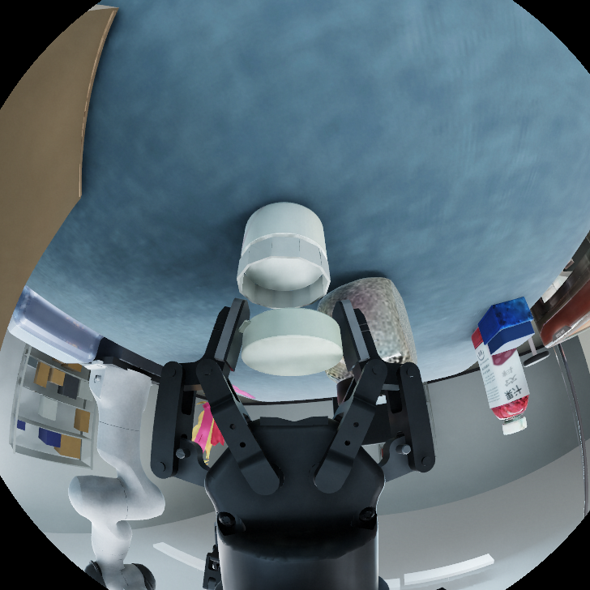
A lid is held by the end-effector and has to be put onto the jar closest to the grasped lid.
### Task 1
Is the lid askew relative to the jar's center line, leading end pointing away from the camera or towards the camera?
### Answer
Away
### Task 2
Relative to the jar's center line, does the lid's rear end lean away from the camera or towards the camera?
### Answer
Towards
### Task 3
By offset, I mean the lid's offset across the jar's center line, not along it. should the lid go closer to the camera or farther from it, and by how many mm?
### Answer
closer to the camera, 14.2 mm
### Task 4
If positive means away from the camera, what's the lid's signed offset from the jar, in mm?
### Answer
+14.2 mm
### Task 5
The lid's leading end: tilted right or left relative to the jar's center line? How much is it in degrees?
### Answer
0°
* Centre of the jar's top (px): (283, 286)
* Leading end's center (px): (291, 334)
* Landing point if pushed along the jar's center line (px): (291, 300)
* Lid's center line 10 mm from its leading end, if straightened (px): (292, 350)
